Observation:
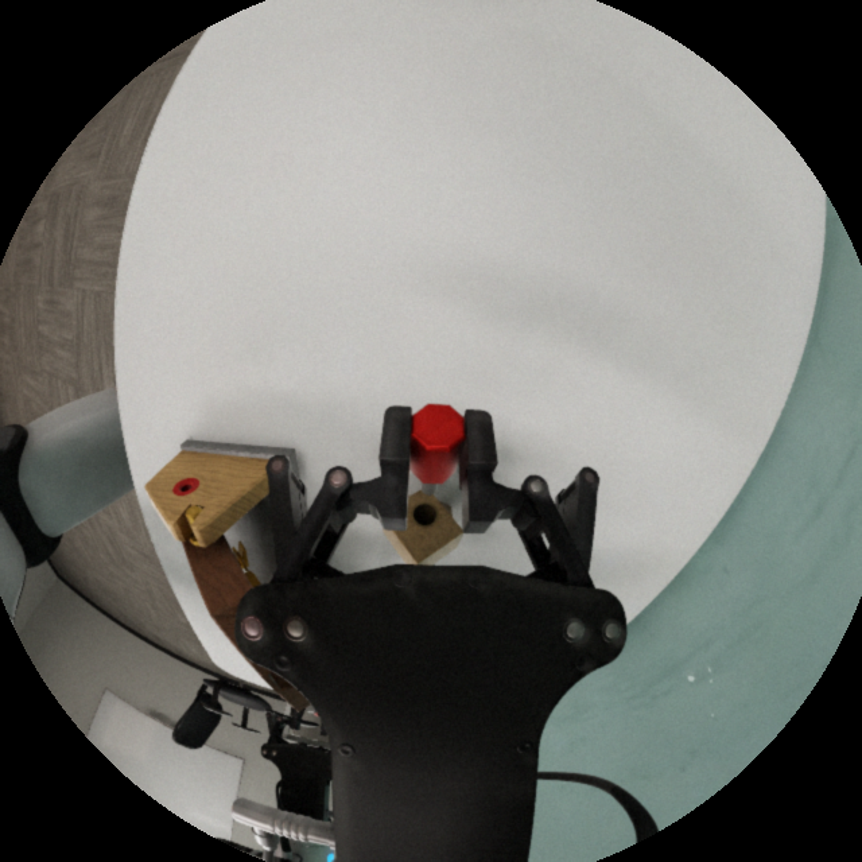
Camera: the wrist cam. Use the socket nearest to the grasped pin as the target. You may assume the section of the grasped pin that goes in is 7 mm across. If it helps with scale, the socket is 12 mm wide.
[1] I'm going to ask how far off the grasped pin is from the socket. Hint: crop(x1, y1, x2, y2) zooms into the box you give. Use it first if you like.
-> crop(360, 420, 500, 560)
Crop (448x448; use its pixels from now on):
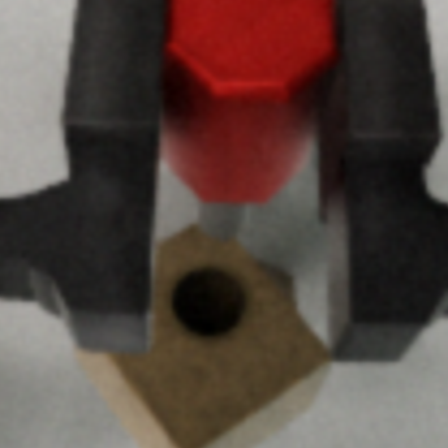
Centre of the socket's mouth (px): [209, 301]
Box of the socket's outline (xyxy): [171, 267, 246, 336]
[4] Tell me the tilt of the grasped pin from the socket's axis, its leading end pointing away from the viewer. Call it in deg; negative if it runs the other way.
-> +9
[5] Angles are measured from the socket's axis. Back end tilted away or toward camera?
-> toward
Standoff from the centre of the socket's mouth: 28 mm
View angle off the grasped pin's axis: 19°
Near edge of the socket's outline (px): [203, 335]
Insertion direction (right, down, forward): [-0.08, 0.62, 0.78]
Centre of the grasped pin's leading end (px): [221, 218]
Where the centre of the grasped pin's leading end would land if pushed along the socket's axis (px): [208, 300]
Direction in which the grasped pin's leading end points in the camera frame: [-0.06, 0.49, 0.87]
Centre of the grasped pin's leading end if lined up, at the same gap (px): [222, 219]
